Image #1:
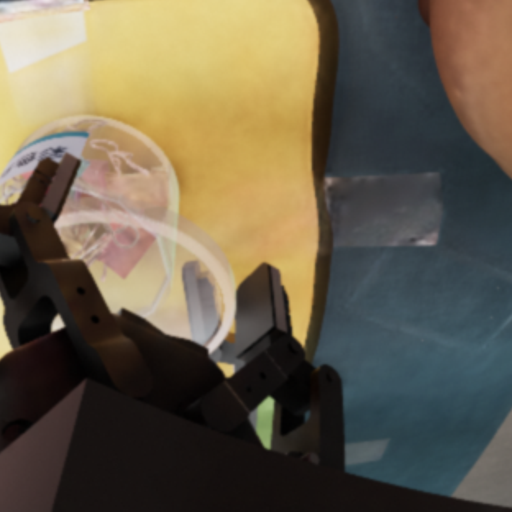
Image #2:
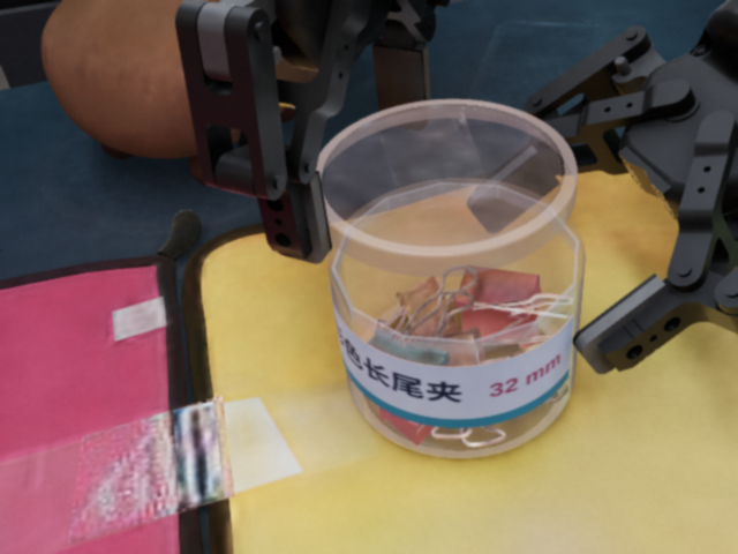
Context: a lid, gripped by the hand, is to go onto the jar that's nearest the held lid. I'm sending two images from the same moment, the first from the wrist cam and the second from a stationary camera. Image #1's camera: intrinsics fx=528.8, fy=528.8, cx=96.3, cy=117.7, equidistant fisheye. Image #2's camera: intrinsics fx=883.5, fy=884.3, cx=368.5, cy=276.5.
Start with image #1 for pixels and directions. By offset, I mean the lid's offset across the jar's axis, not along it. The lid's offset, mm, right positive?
23.2 mm
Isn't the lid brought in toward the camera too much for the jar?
Yes
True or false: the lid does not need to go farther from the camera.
False
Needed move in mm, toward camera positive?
-6.2 mm
